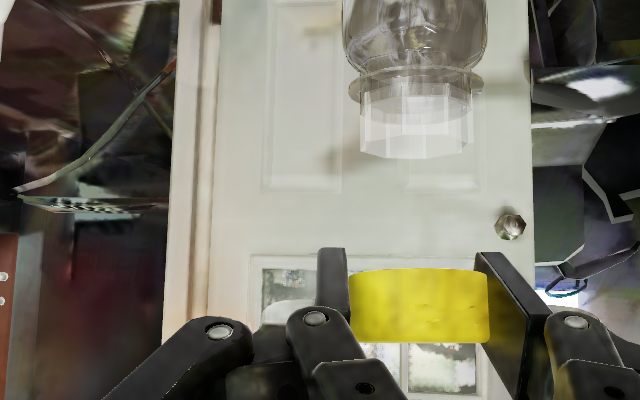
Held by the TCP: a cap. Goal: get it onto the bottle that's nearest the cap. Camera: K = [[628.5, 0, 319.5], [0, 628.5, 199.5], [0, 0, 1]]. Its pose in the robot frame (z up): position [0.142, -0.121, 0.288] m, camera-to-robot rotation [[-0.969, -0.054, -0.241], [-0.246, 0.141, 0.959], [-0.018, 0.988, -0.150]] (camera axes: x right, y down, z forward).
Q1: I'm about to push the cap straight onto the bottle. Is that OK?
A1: No. Swing the cap's rear end 5° to the far side, pivoting on its leading end. Shift the cap 1.6 mm to the near side. Then slide it straight on.
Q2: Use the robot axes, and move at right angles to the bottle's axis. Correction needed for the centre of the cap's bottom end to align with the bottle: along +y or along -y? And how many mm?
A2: -y, 1.5 mm
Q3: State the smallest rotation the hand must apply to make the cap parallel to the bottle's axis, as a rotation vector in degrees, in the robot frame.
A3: [-5, 0, 0]
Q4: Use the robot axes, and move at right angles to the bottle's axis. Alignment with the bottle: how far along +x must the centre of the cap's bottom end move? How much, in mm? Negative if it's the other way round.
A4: 0.7
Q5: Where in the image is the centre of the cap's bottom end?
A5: x=416, y=276
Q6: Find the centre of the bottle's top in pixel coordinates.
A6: x=415, y=147
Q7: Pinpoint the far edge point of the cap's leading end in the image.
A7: x=416, y=283
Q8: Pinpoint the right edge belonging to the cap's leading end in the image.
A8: x=487, y=275
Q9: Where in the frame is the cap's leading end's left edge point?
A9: x=347, y=277
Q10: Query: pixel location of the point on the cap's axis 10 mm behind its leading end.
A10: x=417, y=316
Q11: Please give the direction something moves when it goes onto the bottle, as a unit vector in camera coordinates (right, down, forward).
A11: [0.02, -0.99, 0.15]
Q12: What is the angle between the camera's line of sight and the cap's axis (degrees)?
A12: 83°
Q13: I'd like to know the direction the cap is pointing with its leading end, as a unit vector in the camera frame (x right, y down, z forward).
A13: [0.00, -0.97, 0.23]
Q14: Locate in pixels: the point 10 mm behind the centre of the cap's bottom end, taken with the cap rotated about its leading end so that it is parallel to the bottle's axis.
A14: x=416, y=316
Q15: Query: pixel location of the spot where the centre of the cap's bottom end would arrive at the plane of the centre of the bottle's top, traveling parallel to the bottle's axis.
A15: x=415, y=149
